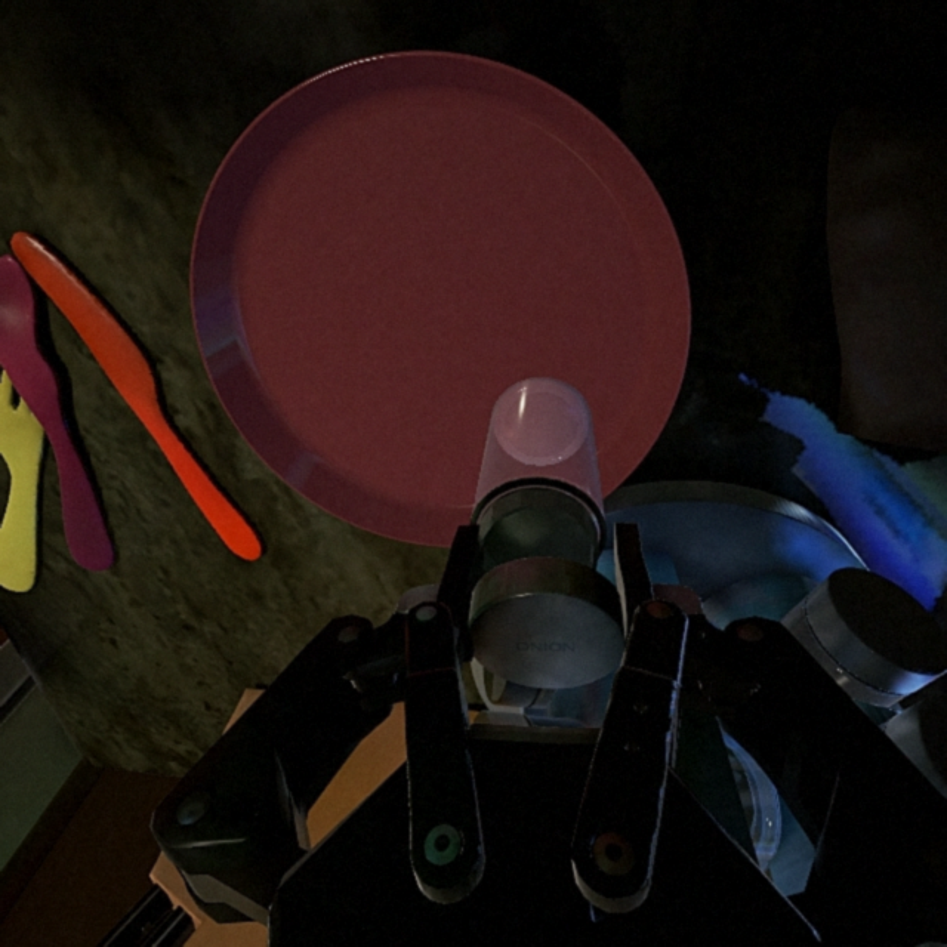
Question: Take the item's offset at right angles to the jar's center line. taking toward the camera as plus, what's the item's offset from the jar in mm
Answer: -7.7 mm

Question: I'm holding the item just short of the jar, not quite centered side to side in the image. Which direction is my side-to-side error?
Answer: Rightward.

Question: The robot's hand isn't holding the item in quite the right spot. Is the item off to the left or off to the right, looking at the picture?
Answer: It's off to the right.

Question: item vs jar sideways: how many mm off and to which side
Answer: 3.1 mm, right

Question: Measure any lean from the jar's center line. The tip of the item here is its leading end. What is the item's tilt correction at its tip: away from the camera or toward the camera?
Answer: The tip needs 6° away from the camera.

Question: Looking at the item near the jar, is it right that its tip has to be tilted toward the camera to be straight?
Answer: No

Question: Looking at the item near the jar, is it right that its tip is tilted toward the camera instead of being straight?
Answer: Yes
